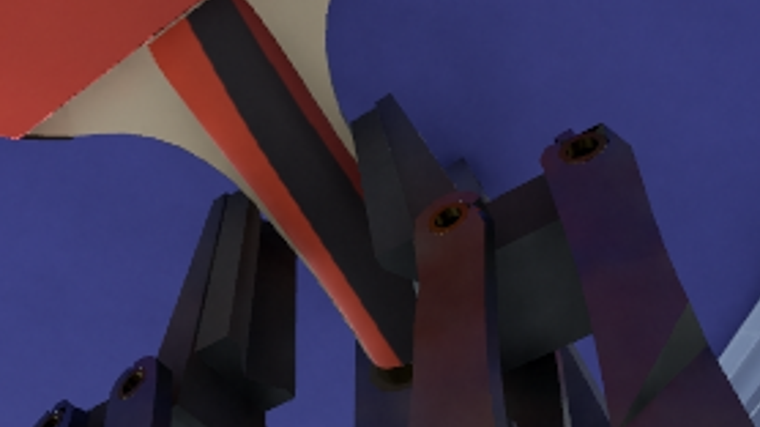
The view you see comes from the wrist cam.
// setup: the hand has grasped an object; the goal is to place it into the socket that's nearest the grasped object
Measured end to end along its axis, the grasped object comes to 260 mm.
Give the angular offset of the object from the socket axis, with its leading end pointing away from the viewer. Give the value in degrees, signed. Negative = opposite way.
4
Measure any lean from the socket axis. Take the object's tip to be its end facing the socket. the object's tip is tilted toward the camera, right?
no
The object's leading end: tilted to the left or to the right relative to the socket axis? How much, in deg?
1° left
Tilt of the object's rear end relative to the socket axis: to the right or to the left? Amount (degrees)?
1° right
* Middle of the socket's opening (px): (429, 341)
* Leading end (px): (420, 330)
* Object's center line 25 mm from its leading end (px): (377, 269)
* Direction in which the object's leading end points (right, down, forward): [0.54, 0.73, 0.41]
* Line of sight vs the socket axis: 56°
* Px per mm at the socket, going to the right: 3.4
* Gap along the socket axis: 4.8 mm
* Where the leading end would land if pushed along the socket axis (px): (429, 341)
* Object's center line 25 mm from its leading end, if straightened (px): (373, 268)
